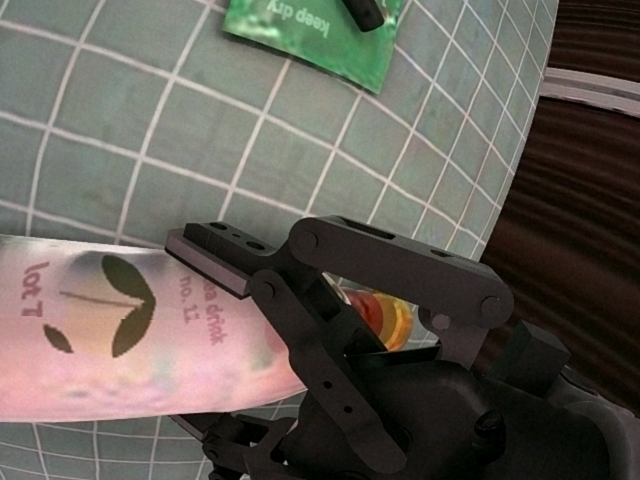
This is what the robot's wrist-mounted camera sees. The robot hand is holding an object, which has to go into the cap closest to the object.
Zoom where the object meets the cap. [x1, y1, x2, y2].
[190, 180, 480, 470]
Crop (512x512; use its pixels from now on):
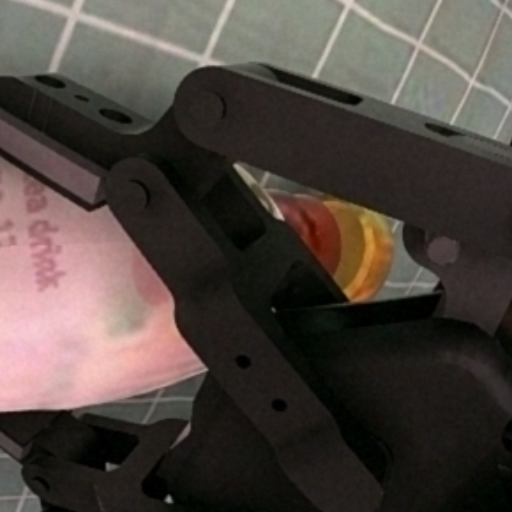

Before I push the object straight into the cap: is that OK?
Not yet. Tilt the object's rear end 12.2 deg toward the top of the picture and 4.6 deg away from the viewer, pivoting on its leading end. Then slide it straight in.

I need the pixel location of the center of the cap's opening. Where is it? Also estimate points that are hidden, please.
[324, 249]

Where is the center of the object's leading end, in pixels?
[300, 244]

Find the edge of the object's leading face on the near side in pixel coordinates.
[342, 252]

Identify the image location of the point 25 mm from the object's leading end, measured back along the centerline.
[249, 251]

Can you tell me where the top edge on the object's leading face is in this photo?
[304, 194]

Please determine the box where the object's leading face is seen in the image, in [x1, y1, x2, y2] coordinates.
[262, 194, 342, 294]

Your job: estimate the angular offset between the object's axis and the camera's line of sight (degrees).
38.9

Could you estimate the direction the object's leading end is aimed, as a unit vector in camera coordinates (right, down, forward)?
[0.71, 0.10, 0.69]

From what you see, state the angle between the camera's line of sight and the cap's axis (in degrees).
39.5

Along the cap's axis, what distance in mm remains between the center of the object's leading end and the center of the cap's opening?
13.4 mm

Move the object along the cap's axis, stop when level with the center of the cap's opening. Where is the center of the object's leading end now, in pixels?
[324, 249]

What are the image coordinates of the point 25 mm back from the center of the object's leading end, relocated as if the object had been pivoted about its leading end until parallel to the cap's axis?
[247, 233]
